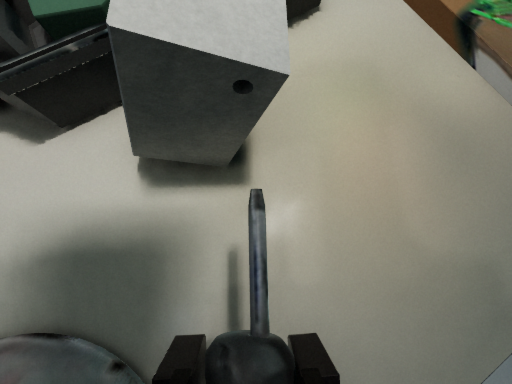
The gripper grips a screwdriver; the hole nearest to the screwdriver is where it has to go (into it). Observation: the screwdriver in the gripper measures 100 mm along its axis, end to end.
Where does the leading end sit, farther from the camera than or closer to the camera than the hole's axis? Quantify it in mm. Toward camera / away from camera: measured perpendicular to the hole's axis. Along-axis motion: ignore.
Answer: 8.0 mm farther
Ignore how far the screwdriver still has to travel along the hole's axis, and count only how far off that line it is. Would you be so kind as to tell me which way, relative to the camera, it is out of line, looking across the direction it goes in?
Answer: Away from the camera
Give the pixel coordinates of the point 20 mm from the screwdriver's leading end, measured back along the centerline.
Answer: [257, 258]
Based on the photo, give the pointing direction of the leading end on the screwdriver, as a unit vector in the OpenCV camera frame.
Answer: [-0.01, -0.97, 0.23]
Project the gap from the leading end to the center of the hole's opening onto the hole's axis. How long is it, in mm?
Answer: 29.8 mm
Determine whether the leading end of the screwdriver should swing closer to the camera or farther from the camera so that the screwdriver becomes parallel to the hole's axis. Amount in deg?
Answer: 3.1 deg farther
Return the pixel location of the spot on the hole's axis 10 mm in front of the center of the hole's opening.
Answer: [242, 116]
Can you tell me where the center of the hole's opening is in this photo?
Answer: [242, 87]
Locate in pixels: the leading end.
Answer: [256, 189]
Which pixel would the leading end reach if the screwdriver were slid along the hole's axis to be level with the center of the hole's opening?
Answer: [254, 103]
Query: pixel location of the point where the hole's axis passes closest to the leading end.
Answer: [242, 180]
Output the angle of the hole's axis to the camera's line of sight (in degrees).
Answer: 51.0
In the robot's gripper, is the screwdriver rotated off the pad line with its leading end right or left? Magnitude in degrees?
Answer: 0.6 deg right
